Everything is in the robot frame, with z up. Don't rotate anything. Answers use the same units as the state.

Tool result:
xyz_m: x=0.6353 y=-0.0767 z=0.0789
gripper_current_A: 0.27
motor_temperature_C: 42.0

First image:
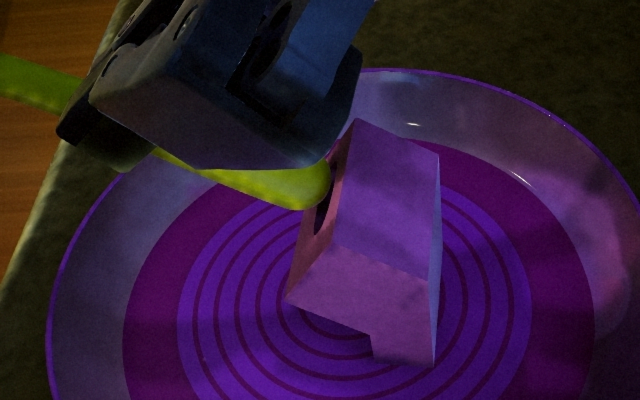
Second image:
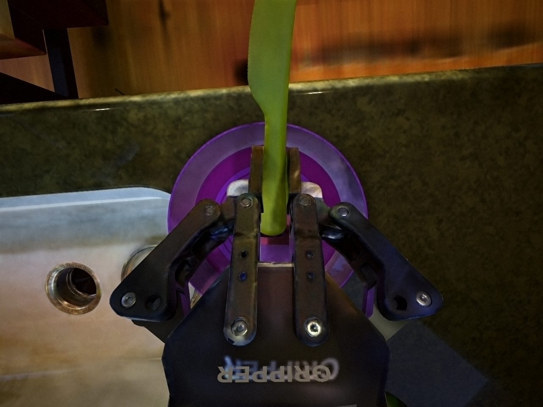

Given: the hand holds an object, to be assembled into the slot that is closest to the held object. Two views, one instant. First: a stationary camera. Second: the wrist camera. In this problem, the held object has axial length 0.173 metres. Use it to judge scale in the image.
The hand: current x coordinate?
0.6353
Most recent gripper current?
0.27 A
